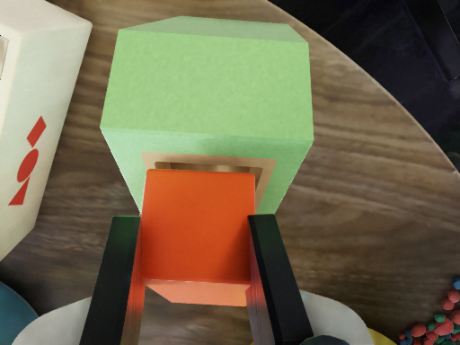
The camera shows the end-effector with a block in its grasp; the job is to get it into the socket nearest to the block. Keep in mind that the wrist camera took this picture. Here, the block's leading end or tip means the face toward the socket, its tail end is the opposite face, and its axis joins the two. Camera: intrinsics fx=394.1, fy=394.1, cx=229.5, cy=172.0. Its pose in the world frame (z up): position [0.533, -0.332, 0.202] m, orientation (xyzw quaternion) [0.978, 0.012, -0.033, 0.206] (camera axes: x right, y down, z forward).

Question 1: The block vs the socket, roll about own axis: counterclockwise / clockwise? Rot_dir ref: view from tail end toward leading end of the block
Counterclockwise

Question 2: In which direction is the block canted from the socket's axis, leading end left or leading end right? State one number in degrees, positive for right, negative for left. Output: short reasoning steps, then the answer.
Leading end at x=207, y=205
20 mm back along its center line: x=202, y=265
If it were straight, that would be at x=203, y=265
The difference has a component of 1.2 px left
At about 3.18 px/mm, that's 1.2 / 3.18 = 0.4 mm
Its tail end leans asin(0.4 / 20) = 1° that way, so its leading end points right
=> 1

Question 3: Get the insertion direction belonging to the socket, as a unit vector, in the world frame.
[-0.02, 0.67, -0.74]

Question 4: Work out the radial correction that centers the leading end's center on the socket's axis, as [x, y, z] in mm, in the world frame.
[-0.4, -2.6, -2.4]

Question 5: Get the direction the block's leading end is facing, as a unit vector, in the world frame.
[0.00, 0.68, -0.74]

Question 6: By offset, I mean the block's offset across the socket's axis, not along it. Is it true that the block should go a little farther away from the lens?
Yes

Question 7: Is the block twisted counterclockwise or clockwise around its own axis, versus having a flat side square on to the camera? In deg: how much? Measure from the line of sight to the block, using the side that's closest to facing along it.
5 degrees counterclockwise
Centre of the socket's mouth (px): x=207, y=200
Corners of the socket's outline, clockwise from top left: x=153, y=161, x=263, y=167, x=243, y=227, x=170, y=223
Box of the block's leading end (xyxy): [146, 167, 255, 231]
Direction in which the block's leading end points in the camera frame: [0.05, -0.92, 0.40]
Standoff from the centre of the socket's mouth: 2.9 mm
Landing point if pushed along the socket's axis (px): x=208, y=197
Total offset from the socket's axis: 3.6 mm
